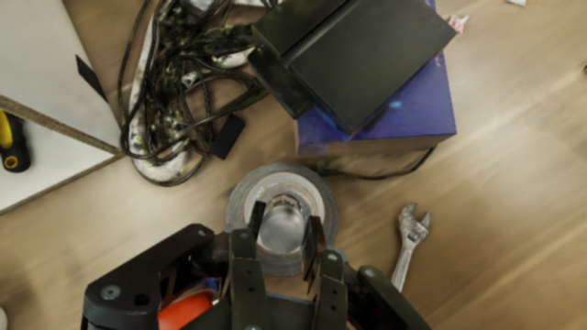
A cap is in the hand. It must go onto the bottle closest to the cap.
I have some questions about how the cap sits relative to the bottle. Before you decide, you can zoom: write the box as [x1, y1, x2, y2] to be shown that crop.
[230, 190, 340, 300]
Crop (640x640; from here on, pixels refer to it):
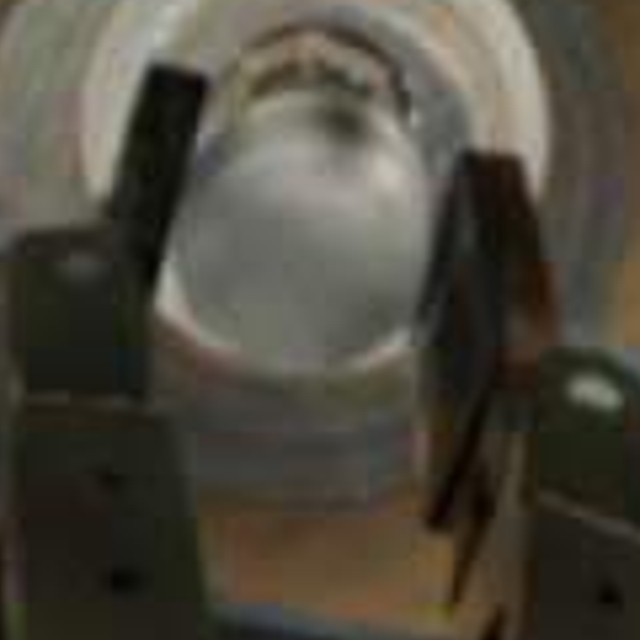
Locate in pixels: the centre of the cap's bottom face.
[306, 207]
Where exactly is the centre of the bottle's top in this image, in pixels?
[307, 130]
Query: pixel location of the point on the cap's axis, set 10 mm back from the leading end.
[305, 252]
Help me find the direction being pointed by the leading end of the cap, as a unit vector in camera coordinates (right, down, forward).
[-0.03, -0.27, 0.96]
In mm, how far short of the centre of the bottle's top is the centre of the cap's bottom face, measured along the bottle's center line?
Hard to tell from nearly end-on: about 5 to 27 mm. A look from the side would help.
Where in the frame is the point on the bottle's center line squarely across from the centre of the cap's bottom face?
[306, 126]
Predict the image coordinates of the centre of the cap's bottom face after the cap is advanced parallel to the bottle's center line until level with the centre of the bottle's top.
[306, 207]
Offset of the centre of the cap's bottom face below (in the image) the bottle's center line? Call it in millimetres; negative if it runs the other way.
8.5
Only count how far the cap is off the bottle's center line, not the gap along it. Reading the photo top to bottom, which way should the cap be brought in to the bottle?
Toward the top
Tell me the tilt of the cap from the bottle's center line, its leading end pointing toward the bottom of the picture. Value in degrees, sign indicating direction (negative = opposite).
-26.4
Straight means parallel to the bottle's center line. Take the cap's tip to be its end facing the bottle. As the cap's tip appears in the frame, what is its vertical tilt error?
Tip tilted up
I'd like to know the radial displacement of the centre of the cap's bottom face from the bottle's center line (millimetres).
8.5
